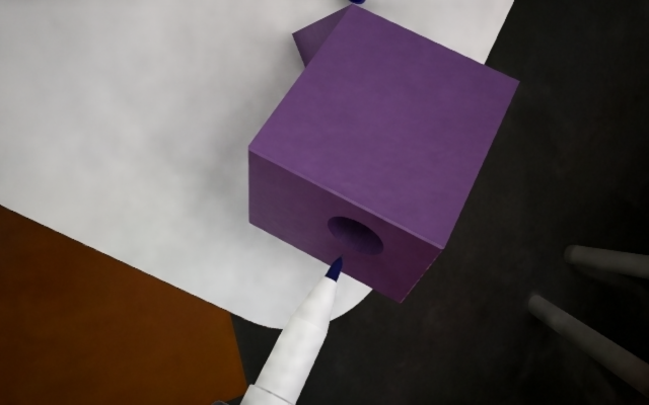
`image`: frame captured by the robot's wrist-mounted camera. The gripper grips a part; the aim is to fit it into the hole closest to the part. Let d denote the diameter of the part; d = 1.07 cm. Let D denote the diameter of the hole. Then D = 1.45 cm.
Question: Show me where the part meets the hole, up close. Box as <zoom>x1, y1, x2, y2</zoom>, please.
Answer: <zoom>110, 75, 440, 405</zoom>
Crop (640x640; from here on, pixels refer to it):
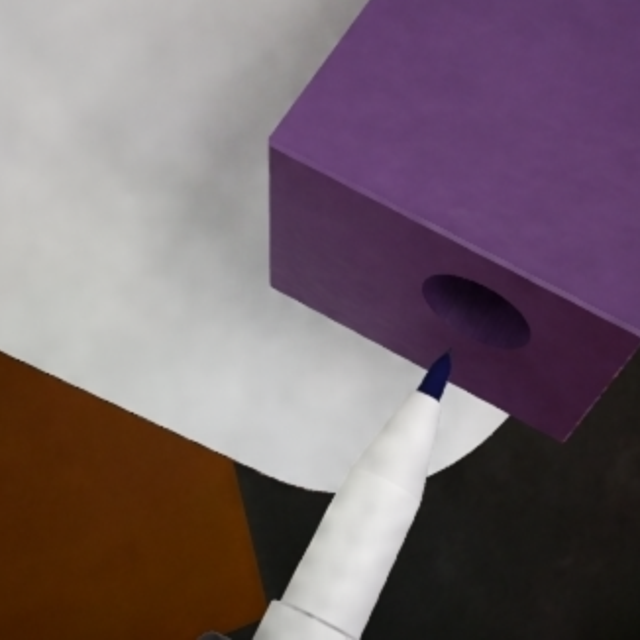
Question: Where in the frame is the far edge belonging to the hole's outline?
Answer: (463, 334)
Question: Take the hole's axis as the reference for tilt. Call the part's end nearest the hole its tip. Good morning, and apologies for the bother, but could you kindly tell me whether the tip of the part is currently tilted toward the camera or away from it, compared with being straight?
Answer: Toward
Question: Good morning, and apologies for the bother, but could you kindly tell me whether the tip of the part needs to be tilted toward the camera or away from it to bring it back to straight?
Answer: Away
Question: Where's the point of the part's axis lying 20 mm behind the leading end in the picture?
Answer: (376, 503)
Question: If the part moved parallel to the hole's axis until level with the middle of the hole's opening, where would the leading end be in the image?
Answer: (476, 301)
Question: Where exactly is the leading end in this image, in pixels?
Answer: (452, 346)
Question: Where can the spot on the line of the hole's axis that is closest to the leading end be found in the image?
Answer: (451, 356)
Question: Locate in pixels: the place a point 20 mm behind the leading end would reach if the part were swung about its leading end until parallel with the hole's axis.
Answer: (369, 496)
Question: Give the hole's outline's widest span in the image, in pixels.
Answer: 121 px
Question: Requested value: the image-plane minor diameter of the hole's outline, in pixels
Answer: 53 px
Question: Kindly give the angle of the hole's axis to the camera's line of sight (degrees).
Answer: 64 degrees
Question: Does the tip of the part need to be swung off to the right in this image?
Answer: Yes.
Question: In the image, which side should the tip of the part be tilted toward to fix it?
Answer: Right
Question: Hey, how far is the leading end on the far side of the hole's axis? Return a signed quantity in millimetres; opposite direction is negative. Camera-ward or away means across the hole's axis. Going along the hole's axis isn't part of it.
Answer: -3
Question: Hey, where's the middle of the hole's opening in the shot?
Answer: (475, 312)
